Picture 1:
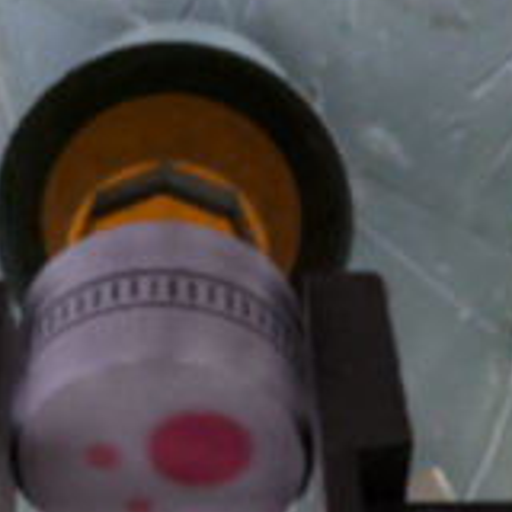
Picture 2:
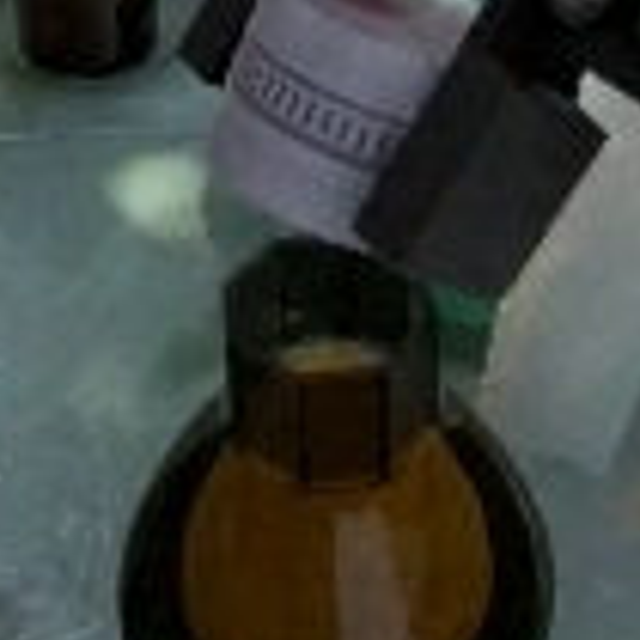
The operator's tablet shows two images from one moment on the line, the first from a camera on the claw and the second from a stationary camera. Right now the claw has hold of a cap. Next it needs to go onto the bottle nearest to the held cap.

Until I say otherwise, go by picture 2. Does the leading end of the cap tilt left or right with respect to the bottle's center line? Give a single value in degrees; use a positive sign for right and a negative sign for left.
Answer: -22
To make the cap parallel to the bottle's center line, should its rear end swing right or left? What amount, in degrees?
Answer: left, 22°
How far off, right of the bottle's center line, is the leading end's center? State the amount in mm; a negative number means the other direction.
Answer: 1.4
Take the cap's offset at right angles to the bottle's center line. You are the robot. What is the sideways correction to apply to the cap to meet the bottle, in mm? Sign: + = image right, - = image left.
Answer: -1.4 mm
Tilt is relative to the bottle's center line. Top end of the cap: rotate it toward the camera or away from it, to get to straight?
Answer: Toward
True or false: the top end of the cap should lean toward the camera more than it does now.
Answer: True
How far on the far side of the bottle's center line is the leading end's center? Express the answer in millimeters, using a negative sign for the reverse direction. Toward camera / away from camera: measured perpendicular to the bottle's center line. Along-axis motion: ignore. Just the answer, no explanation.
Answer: 0.8
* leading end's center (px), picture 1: (160, 334)
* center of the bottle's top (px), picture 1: (163, 286)
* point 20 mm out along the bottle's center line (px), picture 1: (158, 333)
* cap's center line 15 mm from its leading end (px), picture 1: (160, 438)
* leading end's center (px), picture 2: (338, 182)
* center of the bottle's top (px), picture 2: (329, 300)
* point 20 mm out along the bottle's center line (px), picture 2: (323, 139)
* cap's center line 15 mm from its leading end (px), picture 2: (389, 47)
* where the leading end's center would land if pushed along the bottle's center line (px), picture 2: (342, 294)
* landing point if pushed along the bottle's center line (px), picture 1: (164, 300)
